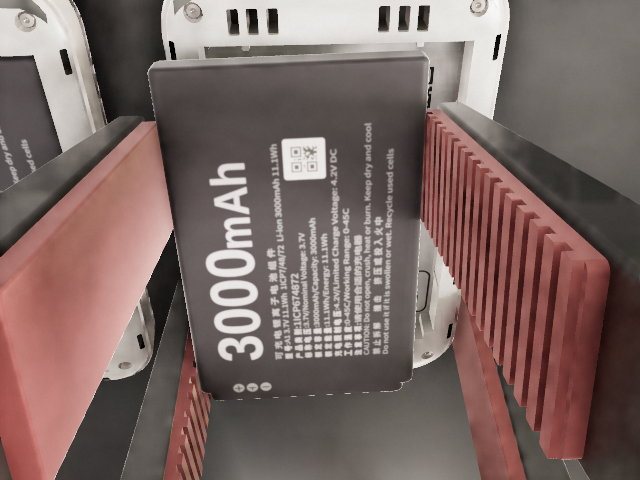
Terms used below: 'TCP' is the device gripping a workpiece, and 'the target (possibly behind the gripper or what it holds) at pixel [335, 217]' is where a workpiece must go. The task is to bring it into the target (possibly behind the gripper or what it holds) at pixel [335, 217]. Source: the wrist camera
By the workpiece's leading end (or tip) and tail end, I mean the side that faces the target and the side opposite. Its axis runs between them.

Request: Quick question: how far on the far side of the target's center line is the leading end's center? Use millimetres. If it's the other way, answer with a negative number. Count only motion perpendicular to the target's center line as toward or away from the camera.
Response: 0.1
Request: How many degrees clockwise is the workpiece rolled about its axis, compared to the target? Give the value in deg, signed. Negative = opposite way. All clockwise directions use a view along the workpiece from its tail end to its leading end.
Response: -1
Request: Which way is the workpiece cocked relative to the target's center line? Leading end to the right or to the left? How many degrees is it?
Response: 1 degree left
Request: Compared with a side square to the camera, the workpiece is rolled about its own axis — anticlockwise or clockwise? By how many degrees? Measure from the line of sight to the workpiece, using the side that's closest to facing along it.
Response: 1 degree anticlockwise
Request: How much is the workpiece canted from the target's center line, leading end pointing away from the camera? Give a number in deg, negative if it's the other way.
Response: 9
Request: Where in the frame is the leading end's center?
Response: [299, 238]
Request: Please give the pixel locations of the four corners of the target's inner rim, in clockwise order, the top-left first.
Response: [195, 44], [476, 37], [433, 337], [237, 343]
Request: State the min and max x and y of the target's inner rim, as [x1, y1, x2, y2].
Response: [195, 37, 476, 343]
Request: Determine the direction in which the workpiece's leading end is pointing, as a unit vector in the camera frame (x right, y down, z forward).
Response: [-0.05, -0.50, 0.87]
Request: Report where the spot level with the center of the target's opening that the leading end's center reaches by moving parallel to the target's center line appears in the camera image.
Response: [299, 219]
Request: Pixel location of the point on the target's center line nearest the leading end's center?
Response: [337, 236]
